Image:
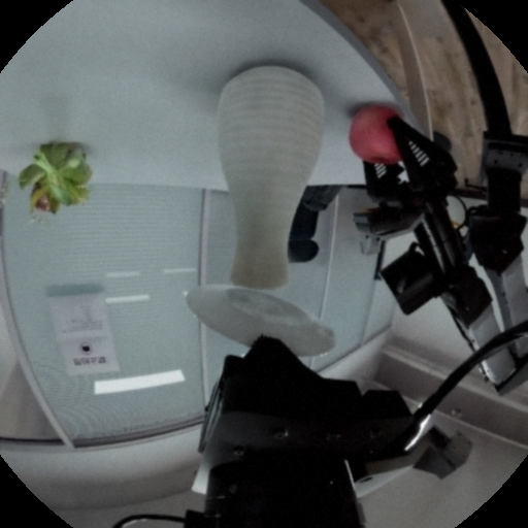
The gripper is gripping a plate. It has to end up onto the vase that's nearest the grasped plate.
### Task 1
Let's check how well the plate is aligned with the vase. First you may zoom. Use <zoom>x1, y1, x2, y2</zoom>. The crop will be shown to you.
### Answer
<zoom>200, 250, 350, 400</zoom>
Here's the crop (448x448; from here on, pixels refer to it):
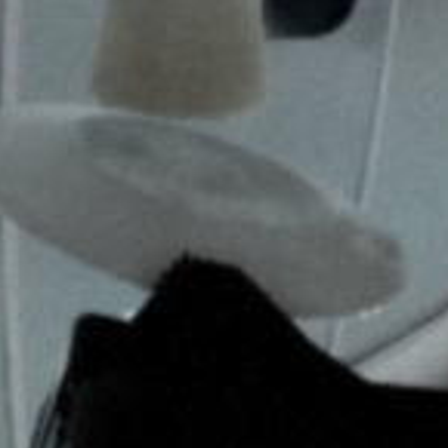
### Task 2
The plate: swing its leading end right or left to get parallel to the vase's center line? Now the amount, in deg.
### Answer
left, 13 degrees
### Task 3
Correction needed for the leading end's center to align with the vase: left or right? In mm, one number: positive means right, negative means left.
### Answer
-9.0
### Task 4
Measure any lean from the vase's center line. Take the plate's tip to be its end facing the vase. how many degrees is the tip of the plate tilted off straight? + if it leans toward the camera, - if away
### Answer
-5°
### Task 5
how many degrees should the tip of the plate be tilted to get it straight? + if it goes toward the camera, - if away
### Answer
+5°
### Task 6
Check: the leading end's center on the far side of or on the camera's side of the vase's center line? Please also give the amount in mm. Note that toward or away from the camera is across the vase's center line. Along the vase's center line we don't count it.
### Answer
Can't tell exactly from this view: probably between 5.0 mm to the camera's side and 11.0 mm to the far side. I'd look again from closer, or from another side.
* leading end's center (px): (199, 164)
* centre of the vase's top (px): (177, 91)
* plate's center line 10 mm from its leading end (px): (190, 190)
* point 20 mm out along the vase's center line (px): (173, 148)
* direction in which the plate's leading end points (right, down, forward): [0.30, -0.95, -0.11]
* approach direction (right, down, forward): [0.07, -0.98, -0.20]
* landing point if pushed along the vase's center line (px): (205, 93)
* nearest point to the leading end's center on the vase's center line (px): (172, 161)
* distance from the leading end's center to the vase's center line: 9.0 mm
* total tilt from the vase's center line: 14 degrees
